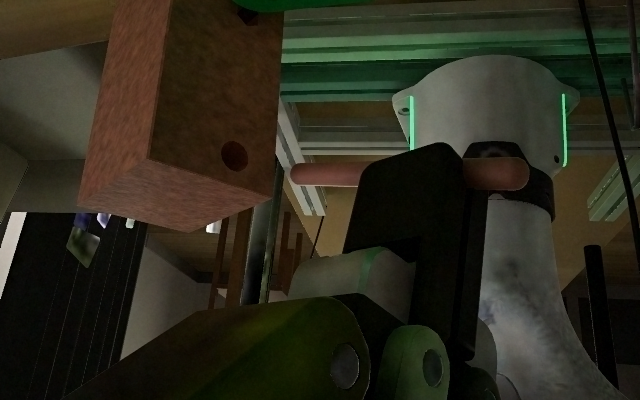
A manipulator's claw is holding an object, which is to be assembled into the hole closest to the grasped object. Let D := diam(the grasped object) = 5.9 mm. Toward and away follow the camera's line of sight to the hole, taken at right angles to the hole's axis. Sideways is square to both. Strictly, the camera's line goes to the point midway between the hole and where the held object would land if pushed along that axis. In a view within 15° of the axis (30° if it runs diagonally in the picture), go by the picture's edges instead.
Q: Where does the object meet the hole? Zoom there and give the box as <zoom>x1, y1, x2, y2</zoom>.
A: <zoom>190, 50, 420, 280</zoom>
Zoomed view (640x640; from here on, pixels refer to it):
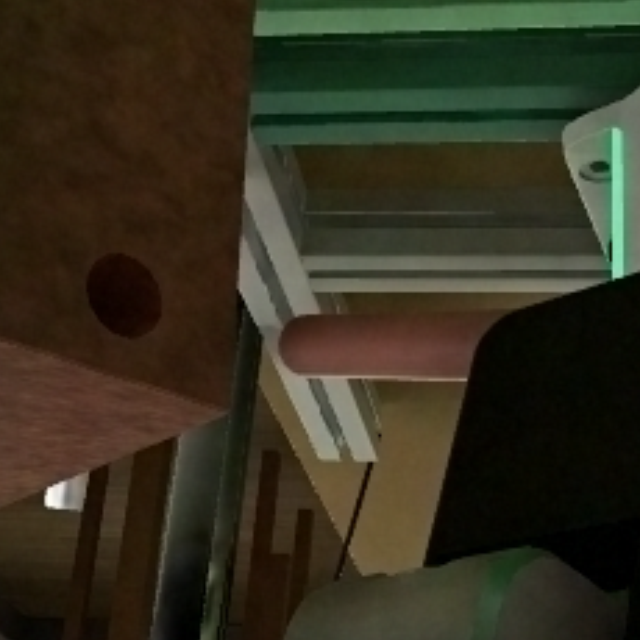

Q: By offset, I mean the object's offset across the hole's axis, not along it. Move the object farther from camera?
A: No

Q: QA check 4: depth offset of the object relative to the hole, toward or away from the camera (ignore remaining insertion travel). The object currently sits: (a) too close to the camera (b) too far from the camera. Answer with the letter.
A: b

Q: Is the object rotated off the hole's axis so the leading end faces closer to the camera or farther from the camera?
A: Farther

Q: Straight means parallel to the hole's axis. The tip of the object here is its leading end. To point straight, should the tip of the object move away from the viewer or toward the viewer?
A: toward

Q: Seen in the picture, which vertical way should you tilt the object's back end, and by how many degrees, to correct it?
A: Up, 14°

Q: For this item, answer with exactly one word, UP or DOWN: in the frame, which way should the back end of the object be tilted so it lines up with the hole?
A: UP

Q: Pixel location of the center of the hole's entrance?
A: [125, 295]

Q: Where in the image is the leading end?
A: [294, 345]

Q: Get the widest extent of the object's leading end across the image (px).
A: 60 px

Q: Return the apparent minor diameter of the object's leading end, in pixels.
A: 47 px

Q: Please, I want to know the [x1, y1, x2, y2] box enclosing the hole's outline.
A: [86, 253, 161, 338]

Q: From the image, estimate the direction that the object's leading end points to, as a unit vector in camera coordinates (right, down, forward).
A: [-0.64, -0.03, 0.76]

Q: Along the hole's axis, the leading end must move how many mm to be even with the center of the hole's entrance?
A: 7 mm

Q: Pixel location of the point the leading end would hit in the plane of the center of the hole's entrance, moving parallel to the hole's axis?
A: [251, 365]
